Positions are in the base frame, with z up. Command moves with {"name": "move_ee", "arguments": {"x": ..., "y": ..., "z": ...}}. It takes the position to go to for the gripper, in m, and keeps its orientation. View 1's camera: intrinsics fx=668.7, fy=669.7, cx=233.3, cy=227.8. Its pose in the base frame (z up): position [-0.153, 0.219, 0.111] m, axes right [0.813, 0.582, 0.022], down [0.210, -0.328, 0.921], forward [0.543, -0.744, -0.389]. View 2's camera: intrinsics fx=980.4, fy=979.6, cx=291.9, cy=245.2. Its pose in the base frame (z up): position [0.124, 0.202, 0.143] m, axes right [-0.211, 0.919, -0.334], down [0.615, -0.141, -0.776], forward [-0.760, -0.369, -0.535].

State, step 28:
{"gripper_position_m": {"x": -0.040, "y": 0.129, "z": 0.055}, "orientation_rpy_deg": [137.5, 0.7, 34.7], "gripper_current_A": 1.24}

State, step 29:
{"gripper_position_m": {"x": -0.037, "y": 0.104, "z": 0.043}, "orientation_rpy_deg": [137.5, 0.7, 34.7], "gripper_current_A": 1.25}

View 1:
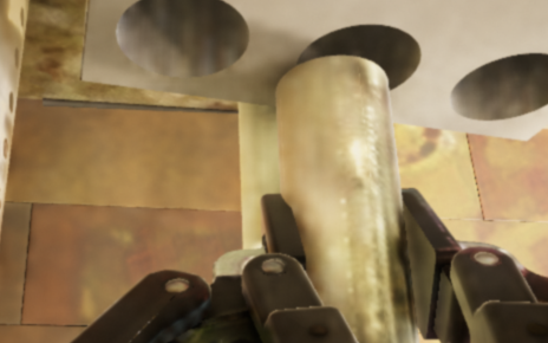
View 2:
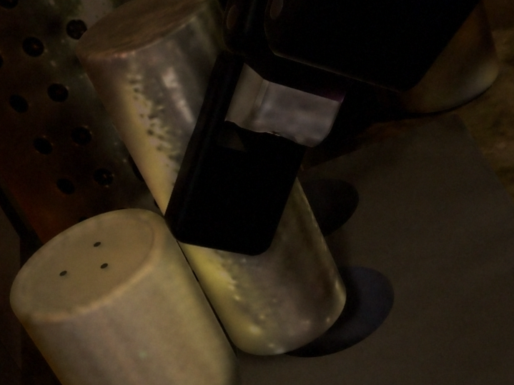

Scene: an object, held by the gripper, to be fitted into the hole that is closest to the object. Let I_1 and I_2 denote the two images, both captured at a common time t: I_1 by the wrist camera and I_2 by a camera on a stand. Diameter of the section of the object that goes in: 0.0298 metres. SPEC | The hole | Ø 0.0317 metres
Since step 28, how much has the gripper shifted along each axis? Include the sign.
{"x": 0.003, "y": -0.025, "z": -0.012}
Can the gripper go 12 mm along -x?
{"name": "move_ee", "arguments": {"x": -0.049, "y": 0.104, "z": 0.043}}
